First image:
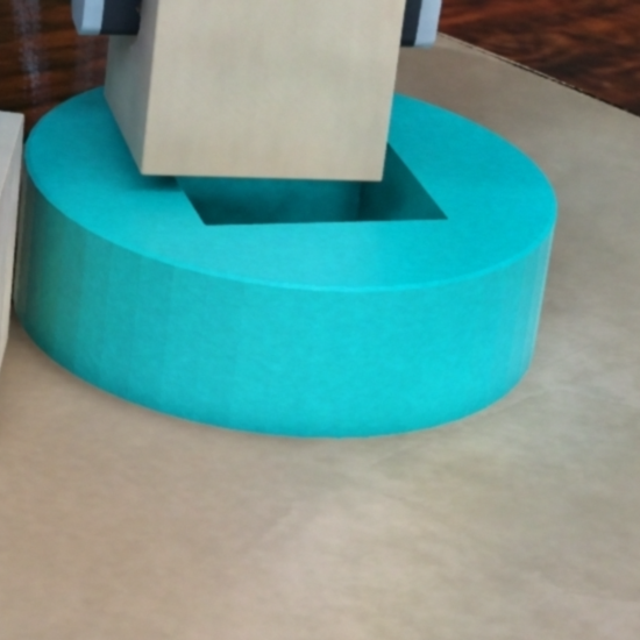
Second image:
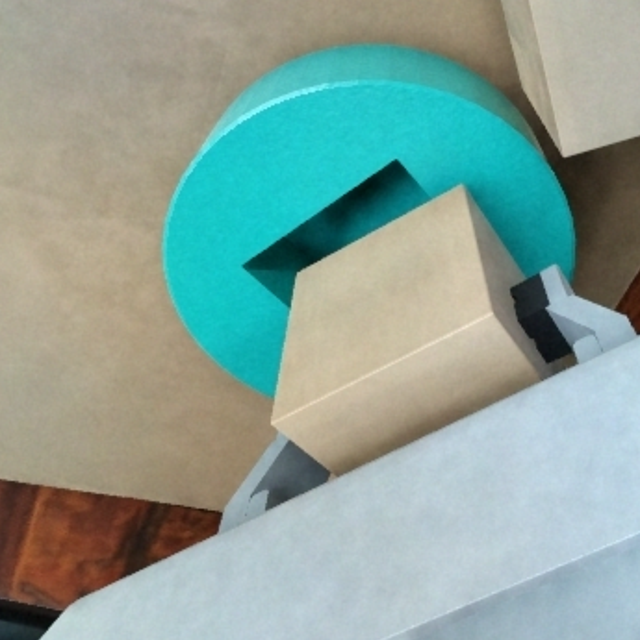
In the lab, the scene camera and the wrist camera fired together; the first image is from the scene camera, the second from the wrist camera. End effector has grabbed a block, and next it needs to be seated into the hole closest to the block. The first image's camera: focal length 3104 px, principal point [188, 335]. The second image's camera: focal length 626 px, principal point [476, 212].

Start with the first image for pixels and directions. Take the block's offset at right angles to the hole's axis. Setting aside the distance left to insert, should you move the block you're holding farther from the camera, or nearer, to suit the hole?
Nearer
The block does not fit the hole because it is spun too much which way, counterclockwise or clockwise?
clockwise
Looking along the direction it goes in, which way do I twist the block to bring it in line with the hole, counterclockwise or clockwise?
Twist it 5° counterclockwise.
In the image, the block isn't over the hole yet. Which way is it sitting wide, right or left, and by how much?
Left, 14.0 mm
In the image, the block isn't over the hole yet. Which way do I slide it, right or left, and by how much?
Right, 14.0 mm
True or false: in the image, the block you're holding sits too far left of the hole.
True
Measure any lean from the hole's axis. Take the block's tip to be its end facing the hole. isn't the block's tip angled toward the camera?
yes
